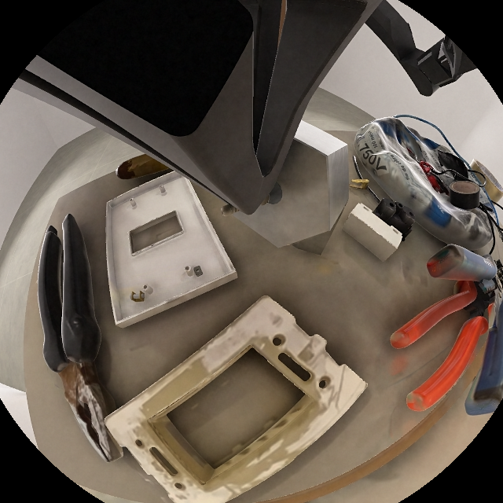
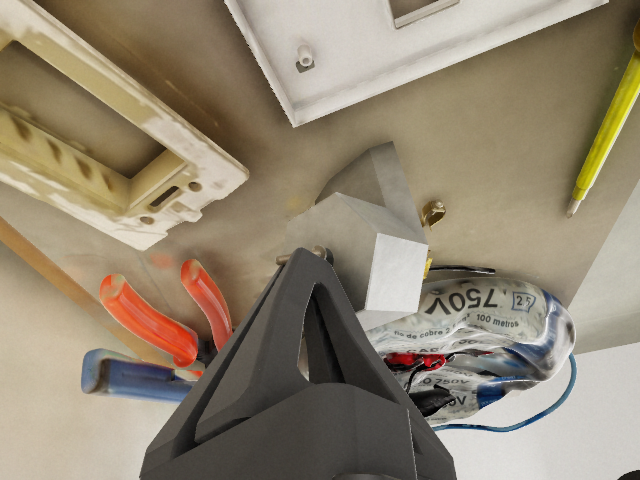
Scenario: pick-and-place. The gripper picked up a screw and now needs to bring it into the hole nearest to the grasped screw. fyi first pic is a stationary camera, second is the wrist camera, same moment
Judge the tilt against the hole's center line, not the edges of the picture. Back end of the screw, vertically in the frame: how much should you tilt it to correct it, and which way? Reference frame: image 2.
12°, up
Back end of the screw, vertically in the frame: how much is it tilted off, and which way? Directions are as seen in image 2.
12°, down
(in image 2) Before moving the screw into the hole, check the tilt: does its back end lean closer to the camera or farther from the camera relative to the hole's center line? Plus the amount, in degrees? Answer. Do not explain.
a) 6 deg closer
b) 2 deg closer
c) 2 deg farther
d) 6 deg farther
a
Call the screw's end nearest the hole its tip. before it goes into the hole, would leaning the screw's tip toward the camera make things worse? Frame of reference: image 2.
no
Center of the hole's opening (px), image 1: (269, 191)
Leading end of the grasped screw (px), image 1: (263, 196)
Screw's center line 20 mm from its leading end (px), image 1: (232, 208)
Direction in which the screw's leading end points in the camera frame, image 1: [0.51, -0.40, 0.76]
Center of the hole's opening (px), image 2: (322, 261)
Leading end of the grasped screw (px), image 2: (321, 253)
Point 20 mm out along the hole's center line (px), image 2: (283, 255)
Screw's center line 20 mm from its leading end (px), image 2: (285, 259)
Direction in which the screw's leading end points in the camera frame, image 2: [0.60, -0.08, 0.79]
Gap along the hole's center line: 1.3 mm
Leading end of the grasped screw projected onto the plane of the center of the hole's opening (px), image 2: (323, 253)
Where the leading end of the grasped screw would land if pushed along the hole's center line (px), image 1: (265, 195)
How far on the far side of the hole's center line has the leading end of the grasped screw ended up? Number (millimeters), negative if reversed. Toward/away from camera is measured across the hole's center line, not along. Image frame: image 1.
2.9
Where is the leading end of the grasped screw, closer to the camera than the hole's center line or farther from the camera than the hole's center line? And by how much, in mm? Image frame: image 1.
Farther, 2.9 mm
